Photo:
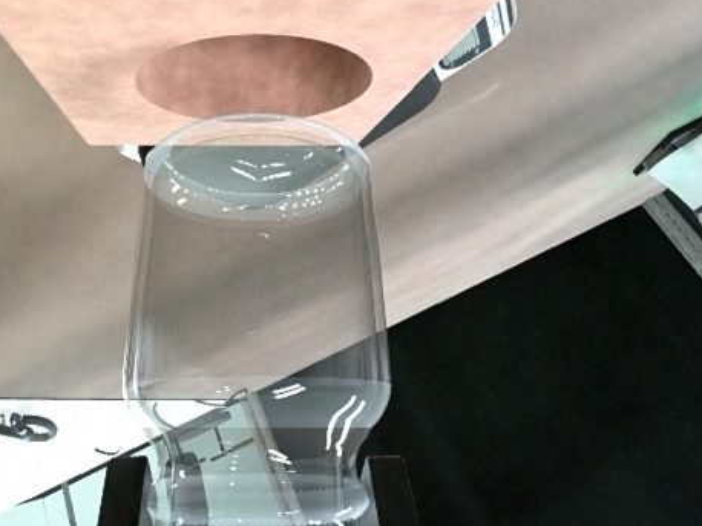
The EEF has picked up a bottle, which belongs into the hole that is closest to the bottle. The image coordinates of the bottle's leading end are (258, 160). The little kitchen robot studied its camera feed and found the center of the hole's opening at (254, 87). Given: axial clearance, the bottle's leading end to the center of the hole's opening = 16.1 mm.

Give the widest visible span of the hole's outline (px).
238

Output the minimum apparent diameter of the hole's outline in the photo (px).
88

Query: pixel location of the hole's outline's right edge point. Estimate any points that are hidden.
(370, 84)

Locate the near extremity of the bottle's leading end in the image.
(257, 107)

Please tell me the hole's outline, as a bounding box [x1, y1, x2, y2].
[135, 34, 372, 122]

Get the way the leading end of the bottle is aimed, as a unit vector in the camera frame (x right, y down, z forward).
[0.00, -0.90, 0.43]

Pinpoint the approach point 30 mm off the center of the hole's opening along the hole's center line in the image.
(257, 210)

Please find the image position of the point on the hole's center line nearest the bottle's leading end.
(255, 151)

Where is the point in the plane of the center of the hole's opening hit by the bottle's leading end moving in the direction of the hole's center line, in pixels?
(256, 100)

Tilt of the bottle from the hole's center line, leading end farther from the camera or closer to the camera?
farther

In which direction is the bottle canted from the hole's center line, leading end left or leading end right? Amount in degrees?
2 deg right

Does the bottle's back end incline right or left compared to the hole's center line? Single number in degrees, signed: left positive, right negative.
2

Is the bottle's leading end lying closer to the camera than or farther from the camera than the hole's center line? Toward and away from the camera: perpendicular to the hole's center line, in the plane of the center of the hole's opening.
farther

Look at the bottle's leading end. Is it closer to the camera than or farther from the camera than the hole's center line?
farther
